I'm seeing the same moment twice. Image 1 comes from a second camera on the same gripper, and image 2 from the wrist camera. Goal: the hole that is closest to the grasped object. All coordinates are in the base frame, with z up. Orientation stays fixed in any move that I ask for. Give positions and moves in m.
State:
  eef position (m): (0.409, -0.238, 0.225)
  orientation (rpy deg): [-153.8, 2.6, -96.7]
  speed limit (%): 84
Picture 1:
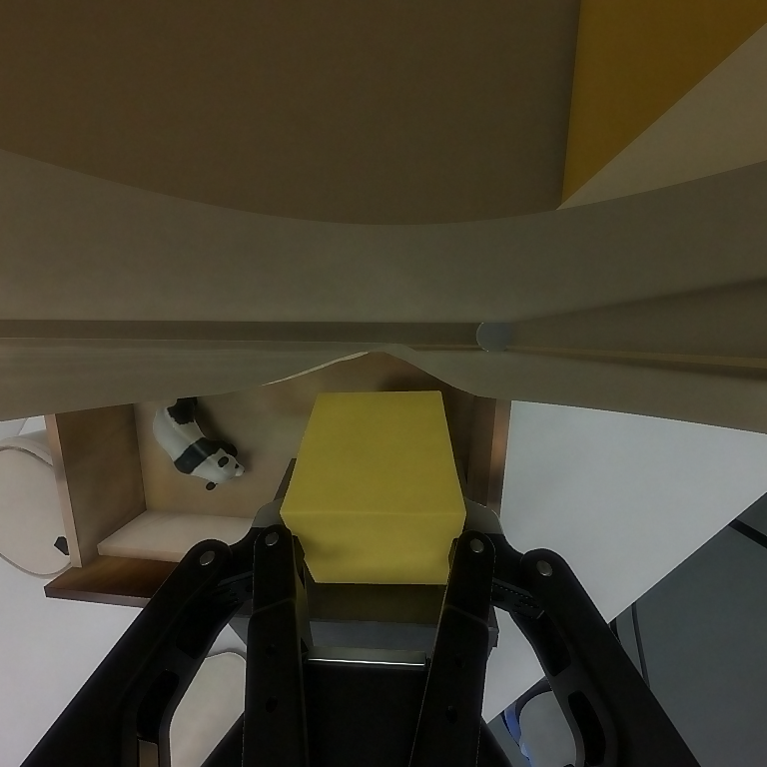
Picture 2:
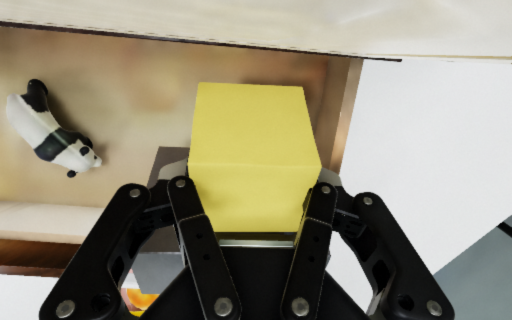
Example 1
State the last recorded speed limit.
84%
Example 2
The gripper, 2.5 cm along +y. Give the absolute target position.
(0.409, -0.213, 0.225)
